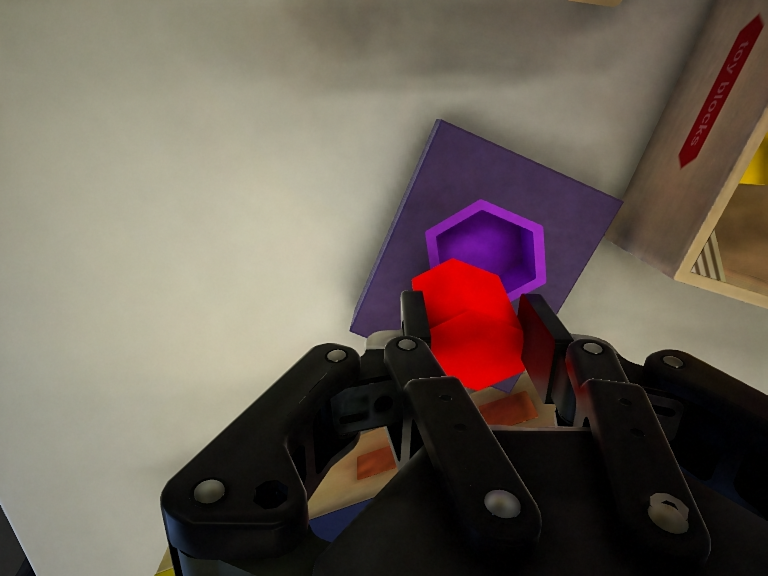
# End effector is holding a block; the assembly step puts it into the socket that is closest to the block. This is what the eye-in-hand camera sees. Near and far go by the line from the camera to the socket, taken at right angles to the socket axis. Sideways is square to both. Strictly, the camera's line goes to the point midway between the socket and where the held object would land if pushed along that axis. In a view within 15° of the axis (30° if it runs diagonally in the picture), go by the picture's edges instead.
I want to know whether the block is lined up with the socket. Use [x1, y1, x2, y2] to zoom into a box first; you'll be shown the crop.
[300, 120, 570, 390]
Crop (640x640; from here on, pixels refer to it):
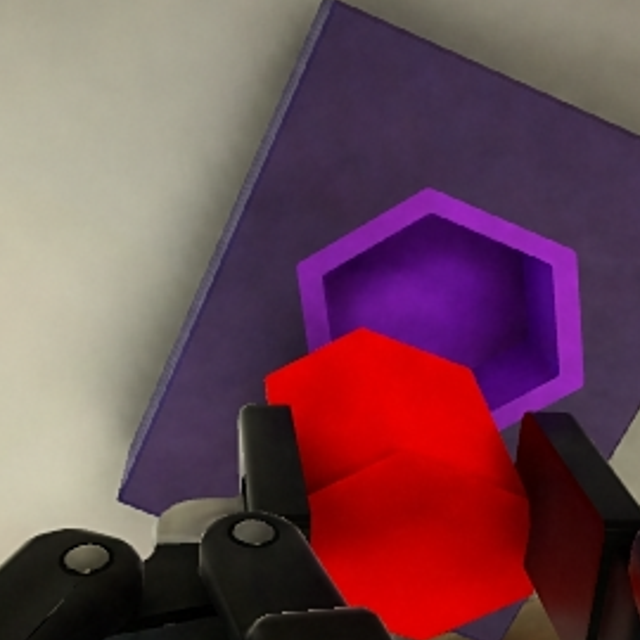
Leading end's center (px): (373, 414)
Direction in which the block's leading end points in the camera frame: [-0.01, -0.50, 0.87]
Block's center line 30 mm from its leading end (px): (400, 514)
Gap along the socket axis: 10 mm
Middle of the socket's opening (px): (442, 326)
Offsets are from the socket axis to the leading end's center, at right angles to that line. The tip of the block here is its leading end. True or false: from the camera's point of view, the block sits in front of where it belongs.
False
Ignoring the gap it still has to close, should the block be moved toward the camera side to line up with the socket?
Yes
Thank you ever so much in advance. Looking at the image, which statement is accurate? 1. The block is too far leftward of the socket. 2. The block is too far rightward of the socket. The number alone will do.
1
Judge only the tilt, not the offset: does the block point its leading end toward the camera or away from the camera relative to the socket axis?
Toward
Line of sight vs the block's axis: 32.0°
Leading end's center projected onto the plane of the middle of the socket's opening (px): (366, 395)
